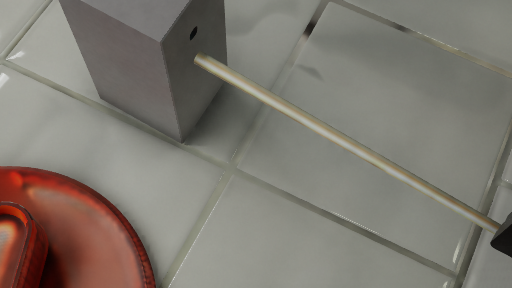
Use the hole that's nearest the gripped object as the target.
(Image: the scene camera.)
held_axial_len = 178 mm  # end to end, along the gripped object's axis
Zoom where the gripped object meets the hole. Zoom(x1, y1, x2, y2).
zoom(130, 0, 280, 150)
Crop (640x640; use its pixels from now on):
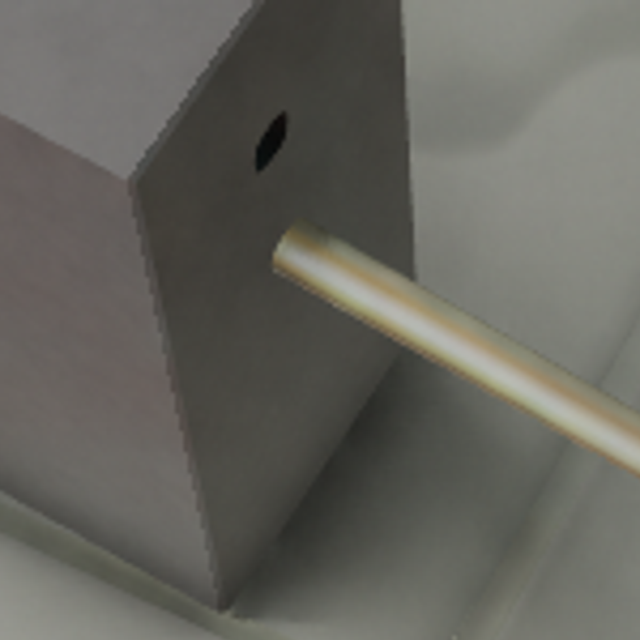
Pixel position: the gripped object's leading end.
x=286, y=243
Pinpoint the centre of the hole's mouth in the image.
x=271, y=141
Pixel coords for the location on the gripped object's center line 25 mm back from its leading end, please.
x=559, y=399
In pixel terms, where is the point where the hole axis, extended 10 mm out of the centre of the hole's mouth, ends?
x=376, y=196
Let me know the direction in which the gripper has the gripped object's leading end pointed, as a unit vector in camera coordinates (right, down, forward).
[-0.86, -0.50, 0.11]
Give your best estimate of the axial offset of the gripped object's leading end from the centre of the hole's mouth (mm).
8 mm
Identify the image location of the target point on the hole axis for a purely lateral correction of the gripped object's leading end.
x=352, y=184
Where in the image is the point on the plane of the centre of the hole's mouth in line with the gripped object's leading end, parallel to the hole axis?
x=204, y=199
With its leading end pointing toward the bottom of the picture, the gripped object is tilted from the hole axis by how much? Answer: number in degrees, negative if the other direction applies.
-2.0
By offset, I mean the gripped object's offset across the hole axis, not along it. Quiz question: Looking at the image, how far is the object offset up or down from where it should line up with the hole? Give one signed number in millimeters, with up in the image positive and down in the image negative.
-7 mm
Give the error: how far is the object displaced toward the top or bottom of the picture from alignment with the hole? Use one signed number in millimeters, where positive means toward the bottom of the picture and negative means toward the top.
+7 mm
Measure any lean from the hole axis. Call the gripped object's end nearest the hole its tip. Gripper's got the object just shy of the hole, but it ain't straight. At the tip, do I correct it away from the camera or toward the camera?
Away
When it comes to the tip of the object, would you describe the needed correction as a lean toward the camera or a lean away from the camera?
Away
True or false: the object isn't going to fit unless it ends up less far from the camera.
False
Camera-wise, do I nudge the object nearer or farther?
farther
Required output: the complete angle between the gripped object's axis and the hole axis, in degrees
4.1°
